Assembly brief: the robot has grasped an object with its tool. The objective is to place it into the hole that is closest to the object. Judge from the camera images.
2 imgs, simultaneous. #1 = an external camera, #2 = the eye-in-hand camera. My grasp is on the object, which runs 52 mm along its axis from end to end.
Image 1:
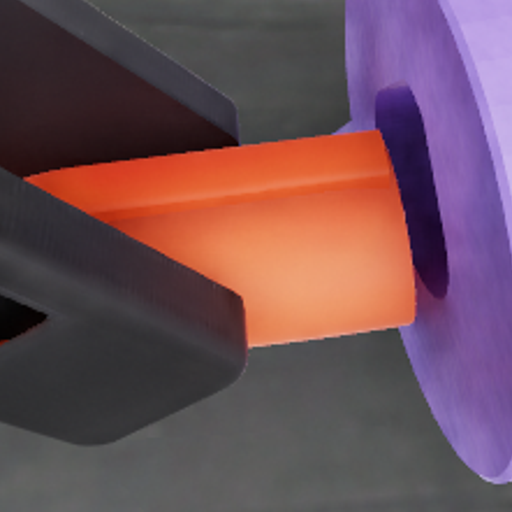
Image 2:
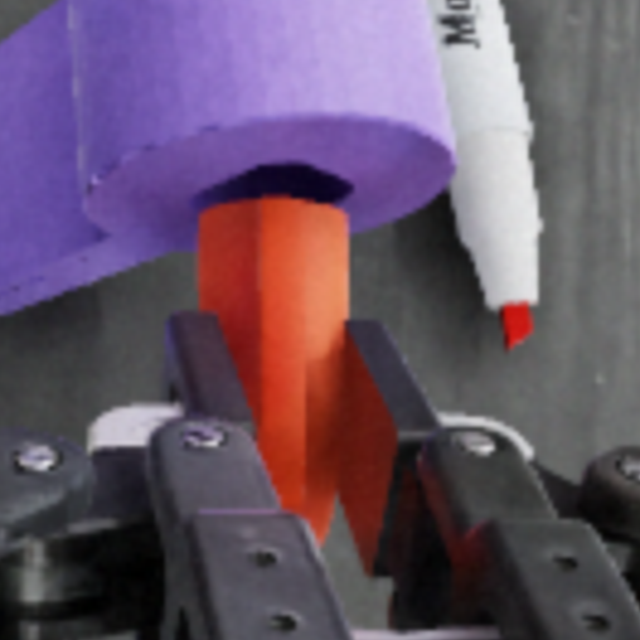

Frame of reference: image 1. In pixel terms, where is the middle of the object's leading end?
(393, 215)
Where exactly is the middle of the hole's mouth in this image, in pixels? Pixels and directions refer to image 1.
(407, 180)
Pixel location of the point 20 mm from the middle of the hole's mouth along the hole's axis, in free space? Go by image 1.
(223, 217)
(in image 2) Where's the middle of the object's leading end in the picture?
(273, 214)
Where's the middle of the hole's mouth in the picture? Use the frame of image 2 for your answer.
(271, 194)
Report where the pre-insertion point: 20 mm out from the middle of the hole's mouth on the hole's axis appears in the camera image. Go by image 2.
(287, 325)
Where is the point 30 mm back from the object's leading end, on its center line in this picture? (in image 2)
(273, 410)
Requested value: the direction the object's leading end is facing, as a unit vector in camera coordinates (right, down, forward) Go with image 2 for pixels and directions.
[0.04, -0.96, 0.26]
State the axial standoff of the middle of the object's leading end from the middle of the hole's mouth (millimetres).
1.5 mm
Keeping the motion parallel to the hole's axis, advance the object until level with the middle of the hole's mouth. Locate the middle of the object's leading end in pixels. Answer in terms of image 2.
(271, 205)
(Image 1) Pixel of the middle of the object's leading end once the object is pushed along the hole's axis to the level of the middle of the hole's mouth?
(406, 213)
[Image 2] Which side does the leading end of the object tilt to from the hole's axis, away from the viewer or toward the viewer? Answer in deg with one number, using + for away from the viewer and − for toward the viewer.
0
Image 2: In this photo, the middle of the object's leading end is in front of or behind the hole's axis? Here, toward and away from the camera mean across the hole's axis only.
Behind
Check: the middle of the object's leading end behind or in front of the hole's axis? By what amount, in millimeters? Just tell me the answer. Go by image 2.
Behind, 4.8 mm
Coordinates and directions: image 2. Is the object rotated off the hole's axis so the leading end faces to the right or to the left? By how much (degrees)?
Right, 6 degrees
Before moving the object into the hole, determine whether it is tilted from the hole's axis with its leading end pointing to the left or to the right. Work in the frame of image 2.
Right
